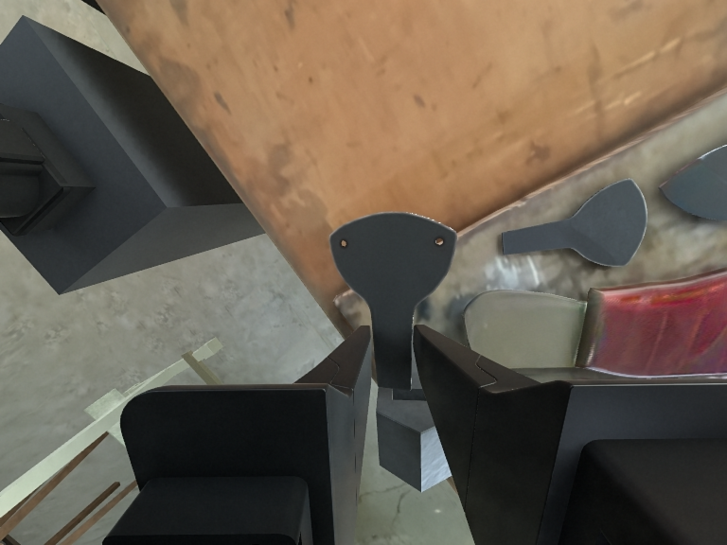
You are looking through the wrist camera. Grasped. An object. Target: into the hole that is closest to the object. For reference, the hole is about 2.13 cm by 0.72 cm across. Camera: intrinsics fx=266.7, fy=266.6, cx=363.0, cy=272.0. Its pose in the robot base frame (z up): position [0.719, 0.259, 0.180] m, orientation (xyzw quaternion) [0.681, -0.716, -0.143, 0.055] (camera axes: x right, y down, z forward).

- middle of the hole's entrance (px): (416, 394)
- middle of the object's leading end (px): (394, 388)
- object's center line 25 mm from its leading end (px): (391, 333)
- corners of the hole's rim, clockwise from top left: (392, 388), (440, 389), (443, 401), (392, 399)
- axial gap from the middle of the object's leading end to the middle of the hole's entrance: 5 mm
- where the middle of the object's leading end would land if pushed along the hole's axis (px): (394, 398)
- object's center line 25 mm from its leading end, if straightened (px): (391, 335)

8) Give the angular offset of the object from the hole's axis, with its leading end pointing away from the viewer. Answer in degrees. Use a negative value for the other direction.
-5

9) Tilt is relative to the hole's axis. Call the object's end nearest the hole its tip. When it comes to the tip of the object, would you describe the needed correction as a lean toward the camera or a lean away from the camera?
Away

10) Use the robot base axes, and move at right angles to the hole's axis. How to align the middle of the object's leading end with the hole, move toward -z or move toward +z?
-z

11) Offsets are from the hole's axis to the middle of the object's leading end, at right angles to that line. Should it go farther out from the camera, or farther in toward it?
Farther out from the camera, 3 mm.

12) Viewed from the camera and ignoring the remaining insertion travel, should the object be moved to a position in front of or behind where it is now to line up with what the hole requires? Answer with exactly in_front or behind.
behind

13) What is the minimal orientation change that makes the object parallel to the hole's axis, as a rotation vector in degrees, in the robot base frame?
[0, -5, 0]

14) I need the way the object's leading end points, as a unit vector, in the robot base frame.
[-1.00, 0.00, 0.08]

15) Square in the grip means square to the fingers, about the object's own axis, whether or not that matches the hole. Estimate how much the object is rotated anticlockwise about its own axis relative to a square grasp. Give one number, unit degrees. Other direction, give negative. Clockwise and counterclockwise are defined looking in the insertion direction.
-16

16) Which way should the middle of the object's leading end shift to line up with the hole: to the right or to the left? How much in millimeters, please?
10 mm right

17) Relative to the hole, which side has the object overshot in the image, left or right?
Left

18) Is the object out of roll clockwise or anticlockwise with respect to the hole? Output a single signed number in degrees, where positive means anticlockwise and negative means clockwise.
-9
